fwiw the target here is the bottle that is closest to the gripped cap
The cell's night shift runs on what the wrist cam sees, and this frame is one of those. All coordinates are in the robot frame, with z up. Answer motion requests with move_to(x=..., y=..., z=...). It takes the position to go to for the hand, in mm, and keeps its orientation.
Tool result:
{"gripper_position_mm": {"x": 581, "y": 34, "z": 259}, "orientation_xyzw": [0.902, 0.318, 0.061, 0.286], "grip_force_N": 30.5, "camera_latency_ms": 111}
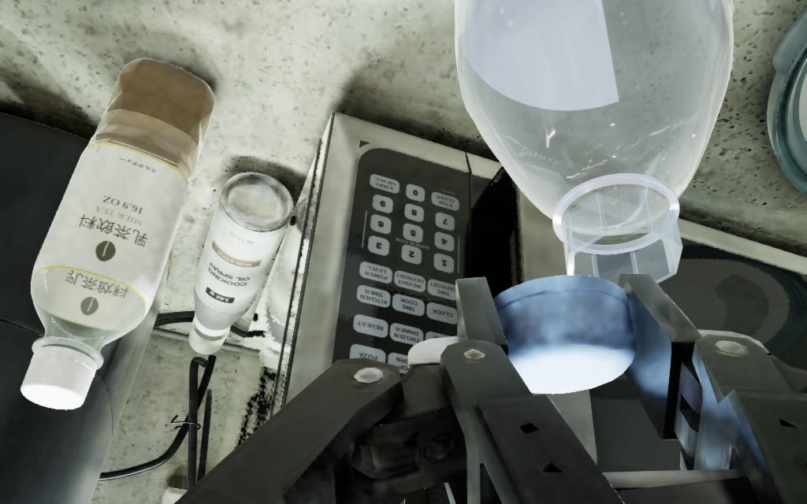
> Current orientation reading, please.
[0.902, 0.318, 0.061, 0.286]

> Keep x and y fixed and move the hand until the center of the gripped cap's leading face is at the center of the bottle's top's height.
move_to(x=581, y=34, z=248)
